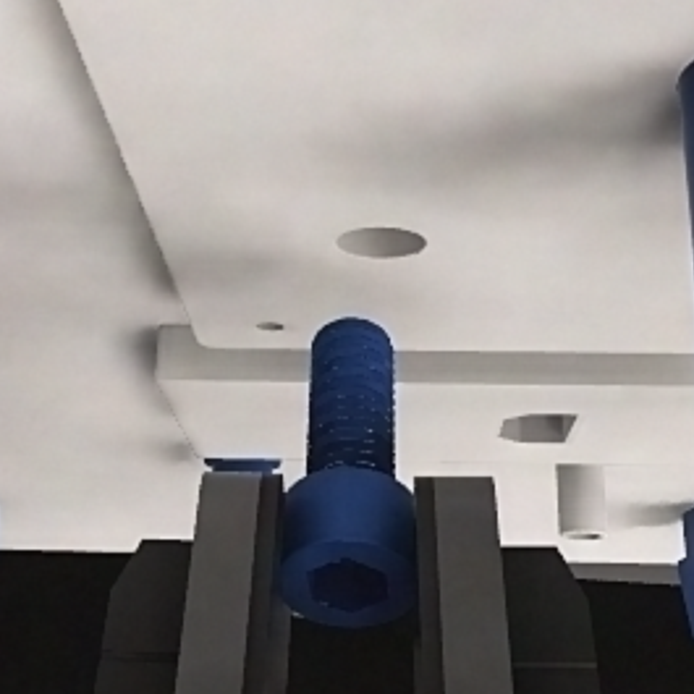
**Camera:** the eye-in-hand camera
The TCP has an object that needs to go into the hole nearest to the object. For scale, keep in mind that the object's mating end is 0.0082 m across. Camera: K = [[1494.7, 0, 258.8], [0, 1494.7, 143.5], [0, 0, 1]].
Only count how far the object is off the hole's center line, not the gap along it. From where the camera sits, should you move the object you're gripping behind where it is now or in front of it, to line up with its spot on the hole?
In front
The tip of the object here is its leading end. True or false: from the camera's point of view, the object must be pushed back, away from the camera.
False
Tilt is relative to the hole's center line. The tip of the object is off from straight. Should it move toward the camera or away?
toward
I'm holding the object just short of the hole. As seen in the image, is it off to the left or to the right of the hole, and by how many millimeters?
To the left, 3 mm
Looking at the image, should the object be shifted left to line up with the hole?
No
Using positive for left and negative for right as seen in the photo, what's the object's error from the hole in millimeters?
+3 mm
